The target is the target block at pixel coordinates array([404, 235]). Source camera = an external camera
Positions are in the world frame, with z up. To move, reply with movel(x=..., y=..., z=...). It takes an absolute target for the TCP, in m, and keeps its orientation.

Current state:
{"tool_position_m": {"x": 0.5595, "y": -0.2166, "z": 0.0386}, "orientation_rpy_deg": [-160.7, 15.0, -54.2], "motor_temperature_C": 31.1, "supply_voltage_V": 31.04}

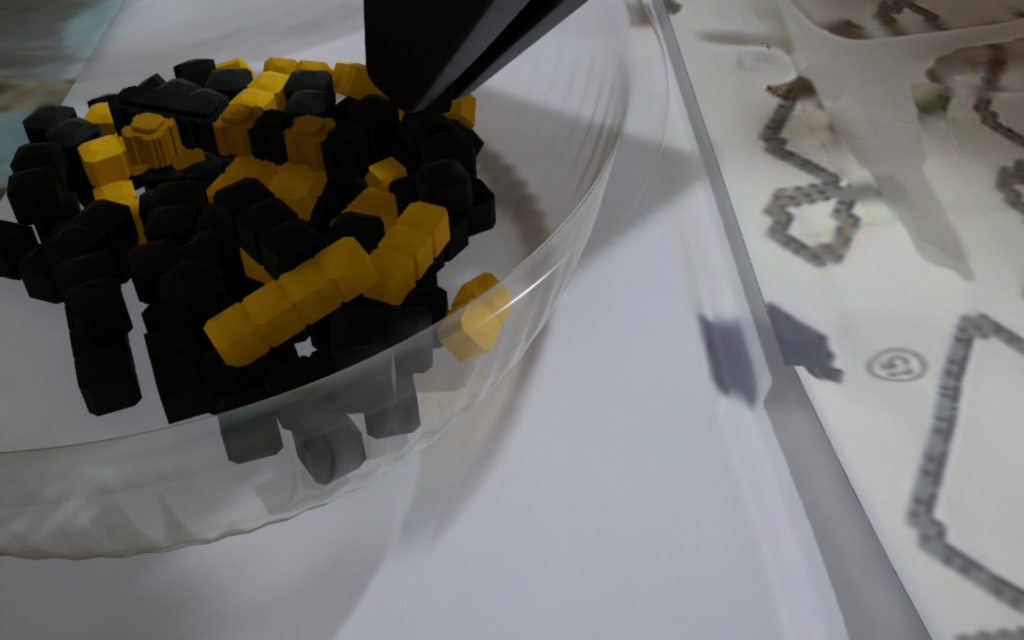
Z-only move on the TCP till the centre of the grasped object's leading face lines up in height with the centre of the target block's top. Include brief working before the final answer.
Now at {"x": 0.5595, "y": -0.2166, "z": 0.0386}
Move by {"x": 0.0000, "y": 0.0000, "z": -0.0190}
x: 0.5595 + 0.0000 = 0.5595
y: -0.2166 + 0.0000 = -0.2166
z: 0.0386 - 0.0190 = 0.0196
Answer: movel(x=0.5595, y=-0.2166, z=0.0196)

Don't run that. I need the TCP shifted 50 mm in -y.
movel(x=0.5595, y=-0.2666, z=0.0386)
